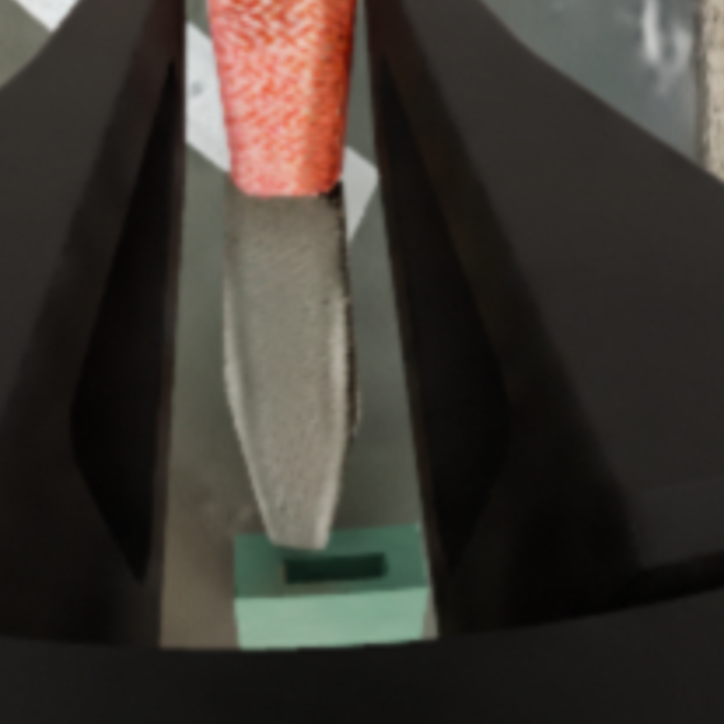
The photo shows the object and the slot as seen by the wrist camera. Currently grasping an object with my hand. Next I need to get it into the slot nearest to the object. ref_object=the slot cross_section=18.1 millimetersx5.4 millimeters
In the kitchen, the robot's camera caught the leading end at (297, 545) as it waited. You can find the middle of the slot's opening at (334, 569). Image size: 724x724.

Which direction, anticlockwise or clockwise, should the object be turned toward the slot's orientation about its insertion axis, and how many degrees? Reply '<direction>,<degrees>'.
anticlockwise,13
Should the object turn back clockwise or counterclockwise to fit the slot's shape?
counterclockwise
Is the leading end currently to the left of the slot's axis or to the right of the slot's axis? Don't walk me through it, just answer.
Left
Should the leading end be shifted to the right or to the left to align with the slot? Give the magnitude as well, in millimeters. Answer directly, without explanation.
Right, 6 mm
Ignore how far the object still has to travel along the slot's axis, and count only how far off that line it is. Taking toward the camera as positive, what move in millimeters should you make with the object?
3 mm
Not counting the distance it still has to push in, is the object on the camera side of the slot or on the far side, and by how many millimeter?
On the far side, 3 mm.
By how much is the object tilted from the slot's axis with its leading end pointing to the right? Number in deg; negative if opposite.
0
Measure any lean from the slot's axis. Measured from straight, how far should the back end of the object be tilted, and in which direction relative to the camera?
4°, away from the camera
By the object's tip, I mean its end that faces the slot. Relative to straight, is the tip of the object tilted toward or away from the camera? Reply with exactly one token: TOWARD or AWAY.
AWAY
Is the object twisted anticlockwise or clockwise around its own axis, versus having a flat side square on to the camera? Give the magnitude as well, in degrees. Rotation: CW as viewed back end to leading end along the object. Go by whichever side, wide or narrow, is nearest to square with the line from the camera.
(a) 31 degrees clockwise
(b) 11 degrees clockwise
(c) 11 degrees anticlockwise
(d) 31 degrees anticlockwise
b
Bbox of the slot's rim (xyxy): [280, 553, 388, 583]
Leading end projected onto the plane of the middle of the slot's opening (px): (298, 555)
